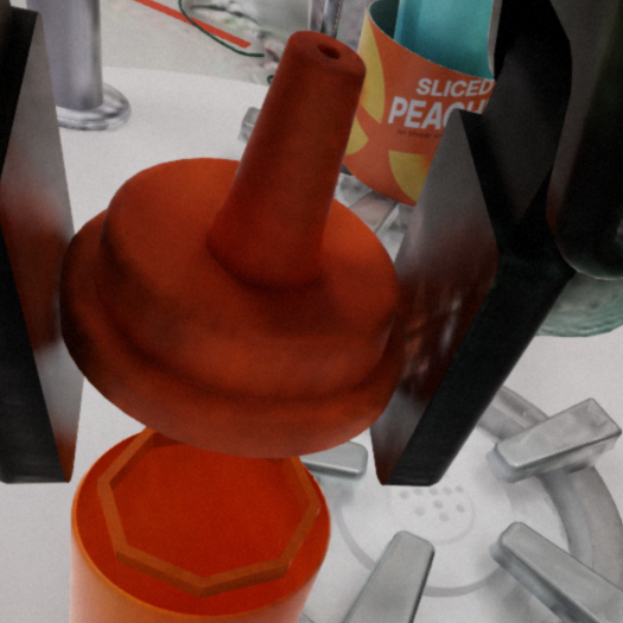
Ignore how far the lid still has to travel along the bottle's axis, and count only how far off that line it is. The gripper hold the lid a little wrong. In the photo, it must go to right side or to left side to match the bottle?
Left side

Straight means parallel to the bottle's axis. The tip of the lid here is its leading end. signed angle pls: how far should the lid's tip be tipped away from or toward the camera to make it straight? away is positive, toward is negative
-3.0°

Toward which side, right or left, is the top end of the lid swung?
right

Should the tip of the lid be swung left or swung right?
It should be swung right.
